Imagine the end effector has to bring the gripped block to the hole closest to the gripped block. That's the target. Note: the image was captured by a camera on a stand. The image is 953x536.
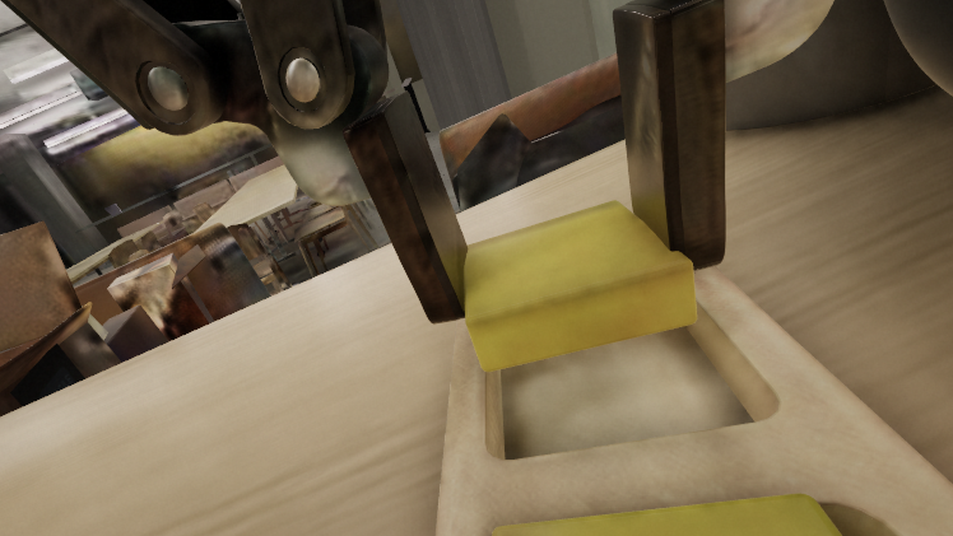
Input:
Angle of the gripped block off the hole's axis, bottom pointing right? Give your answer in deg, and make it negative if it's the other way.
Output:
-1.4
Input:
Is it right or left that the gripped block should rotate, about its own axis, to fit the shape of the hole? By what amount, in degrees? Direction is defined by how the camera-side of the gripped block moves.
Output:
Left, 3.4°
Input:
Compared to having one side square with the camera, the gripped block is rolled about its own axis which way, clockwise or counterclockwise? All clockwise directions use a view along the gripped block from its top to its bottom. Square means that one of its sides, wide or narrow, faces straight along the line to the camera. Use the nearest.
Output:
Counterclockwise
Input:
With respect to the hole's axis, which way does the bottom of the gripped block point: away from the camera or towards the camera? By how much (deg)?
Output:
Towards, 0.6°
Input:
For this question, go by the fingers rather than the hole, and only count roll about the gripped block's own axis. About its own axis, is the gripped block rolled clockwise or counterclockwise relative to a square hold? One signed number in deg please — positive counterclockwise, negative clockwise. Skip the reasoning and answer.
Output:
5.8
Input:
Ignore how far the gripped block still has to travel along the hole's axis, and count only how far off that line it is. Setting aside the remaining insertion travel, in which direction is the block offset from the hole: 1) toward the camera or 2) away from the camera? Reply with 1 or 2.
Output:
2
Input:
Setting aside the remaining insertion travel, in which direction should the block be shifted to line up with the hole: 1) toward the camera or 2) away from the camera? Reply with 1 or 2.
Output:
1
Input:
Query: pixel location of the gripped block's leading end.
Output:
[563, 303]
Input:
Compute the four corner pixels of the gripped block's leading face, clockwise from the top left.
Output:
[475, 288], [625, 246], [701, 325], [483, 376]
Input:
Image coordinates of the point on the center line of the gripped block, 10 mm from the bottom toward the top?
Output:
[552, 255]
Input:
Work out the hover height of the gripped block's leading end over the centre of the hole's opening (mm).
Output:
7.0 mm
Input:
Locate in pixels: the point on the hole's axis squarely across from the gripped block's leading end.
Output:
[586, 323]
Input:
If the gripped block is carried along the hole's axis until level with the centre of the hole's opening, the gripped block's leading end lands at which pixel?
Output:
[571, 333]
